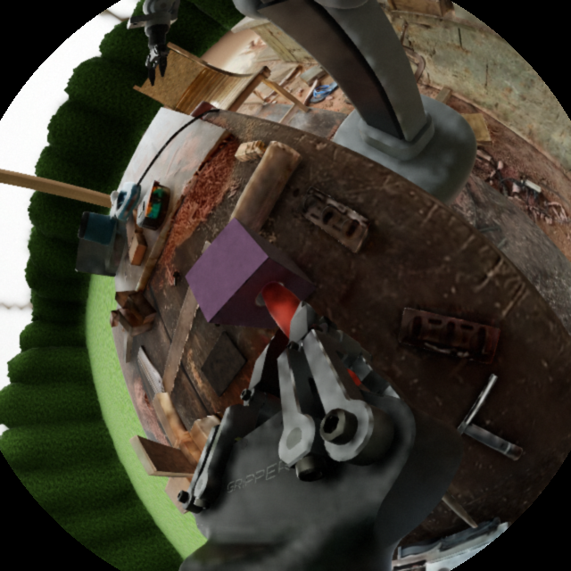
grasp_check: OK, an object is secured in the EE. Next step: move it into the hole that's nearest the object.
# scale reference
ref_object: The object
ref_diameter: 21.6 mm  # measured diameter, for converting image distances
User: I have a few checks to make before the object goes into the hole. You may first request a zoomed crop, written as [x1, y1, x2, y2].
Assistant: [220, 240, 320, 340]
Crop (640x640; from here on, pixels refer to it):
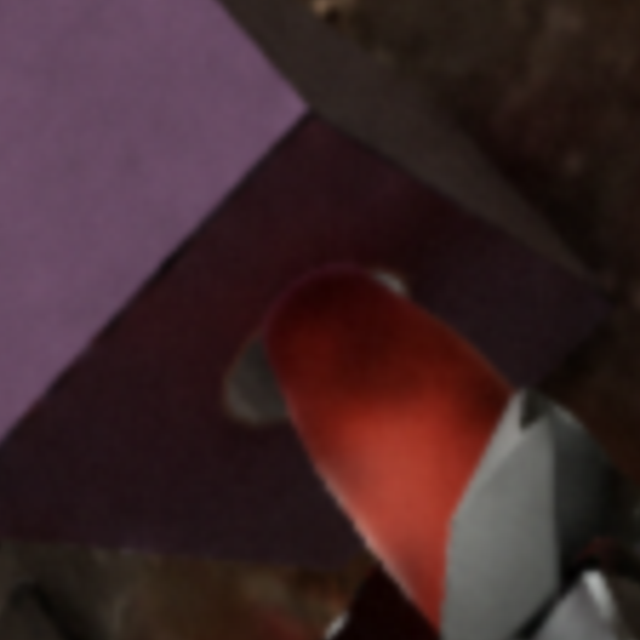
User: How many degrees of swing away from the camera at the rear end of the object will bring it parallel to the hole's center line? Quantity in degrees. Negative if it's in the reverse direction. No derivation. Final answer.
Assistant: 3
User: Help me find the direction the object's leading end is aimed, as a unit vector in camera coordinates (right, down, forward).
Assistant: [-0.57, -0.65, 0.50]
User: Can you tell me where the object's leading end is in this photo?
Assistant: (314, 310)
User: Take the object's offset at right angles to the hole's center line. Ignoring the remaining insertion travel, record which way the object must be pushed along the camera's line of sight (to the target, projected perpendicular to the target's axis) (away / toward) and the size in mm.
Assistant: Away, 9.0 mm
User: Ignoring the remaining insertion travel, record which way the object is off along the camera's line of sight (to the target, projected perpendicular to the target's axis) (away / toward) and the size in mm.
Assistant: Toward, 9.0 mm
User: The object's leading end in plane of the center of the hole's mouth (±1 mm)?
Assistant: yes
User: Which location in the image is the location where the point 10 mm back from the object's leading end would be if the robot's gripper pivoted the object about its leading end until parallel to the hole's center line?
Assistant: (364, 374)
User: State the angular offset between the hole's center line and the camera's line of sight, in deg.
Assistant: 63
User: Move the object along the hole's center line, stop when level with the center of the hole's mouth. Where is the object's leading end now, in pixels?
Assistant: (311, 307)
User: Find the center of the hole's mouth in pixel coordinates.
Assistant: (318, 349)
